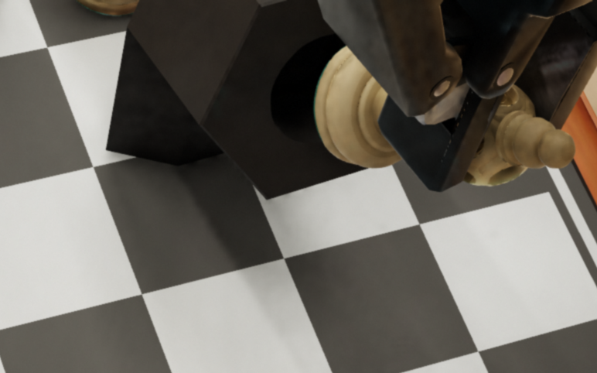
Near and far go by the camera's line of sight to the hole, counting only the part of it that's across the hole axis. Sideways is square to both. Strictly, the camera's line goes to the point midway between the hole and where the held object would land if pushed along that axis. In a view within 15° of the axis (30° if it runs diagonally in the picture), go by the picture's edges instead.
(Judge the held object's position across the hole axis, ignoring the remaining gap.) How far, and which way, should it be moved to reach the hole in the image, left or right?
3.8 mm left
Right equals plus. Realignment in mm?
-3.8 mm
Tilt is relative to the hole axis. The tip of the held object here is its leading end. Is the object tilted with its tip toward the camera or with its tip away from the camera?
It's tilted 9.4° with its tip away from the camera.
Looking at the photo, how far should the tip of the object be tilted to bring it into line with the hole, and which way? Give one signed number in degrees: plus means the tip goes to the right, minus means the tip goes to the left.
21.7°
